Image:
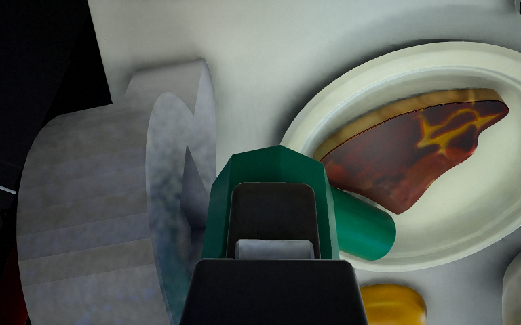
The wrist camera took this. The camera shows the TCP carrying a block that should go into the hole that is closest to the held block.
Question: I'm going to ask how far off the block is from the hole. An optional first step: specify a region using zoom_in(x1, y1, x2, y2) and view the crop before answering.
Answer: zoom_in(120, 25, 420, 325)
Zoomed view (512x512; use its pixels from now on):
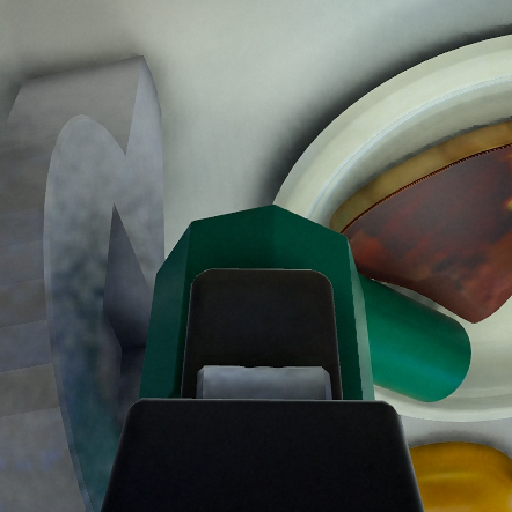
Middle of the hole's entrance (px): (139, 356)
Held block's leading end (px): (159, 378)
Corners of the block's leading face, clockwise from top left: (153, 267), (184, 330), (167, 503), (127, 440)
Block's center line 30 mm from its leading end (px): (320, 350)
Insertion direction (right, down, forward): [-0.98, 0.19, 0.11]
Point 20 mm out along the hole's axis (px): (245, 336)
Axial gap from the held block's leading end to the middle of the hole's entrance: 3.1 mm
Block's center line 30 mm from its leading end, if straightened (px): (321, 349)
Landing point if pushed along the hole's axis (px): (143, 381)
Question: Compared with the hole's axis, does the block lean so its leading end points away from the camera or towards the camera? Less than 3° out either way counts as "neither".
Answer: Away
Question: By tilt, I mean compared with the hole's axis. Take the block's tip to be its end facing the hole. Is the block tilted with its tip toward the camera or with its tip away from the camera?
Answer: It's tilted 6° with its tip away from the camera.
